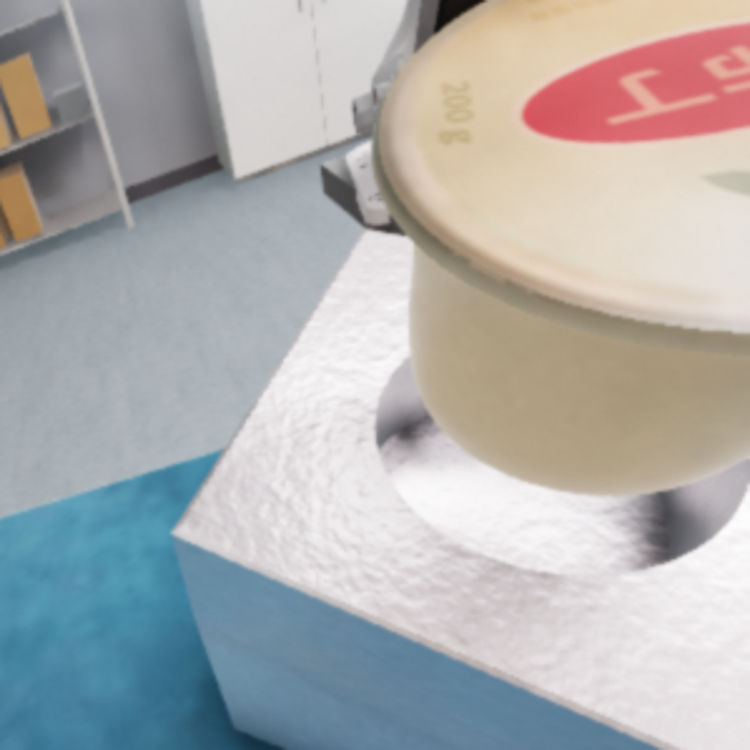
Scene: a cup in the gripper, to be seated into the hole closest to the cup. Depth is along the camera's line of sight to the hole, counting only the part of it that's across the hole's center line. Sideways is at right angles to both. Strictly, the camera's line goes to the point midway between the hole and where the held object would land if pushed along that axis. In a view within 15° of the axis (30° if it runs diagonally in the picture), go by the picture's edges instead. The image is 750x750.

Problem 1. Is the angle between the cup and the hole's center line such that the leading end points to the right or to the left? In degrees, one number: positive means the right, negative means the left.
1
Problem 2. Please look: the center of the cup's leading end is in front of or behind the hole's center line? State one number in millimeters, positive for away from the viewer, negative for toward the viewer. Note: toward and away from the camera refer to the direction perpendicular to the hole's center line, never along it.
3.8
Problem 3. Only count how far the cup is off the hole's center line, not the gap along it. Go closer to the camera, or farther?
Closer.
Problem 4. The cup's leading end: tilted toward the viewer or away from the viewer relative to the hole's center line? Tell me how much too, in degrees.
2 degrees away
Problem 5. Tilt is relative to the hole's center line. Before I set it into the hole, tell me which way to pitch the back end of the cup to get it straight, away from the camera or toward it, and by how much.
Away from the camera by 2°
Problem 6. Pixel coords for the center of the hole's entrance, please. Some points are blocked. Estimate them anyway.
(548, 429)
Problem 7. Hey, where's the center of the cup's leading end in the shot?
(575, 374)
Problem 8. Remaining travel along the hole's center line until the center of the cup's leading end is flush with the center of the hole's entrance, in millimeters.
11.5 mm
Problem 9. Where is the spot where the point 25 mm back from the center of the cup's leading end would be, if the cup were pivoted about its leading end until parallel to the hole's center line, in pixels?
(636, 261)
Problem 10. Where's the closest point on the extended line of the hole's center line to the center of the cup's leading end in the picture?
(569, 389)
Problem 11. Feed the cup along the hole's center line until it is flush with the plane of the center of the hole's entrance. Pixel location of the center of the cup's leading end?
(554, 415)
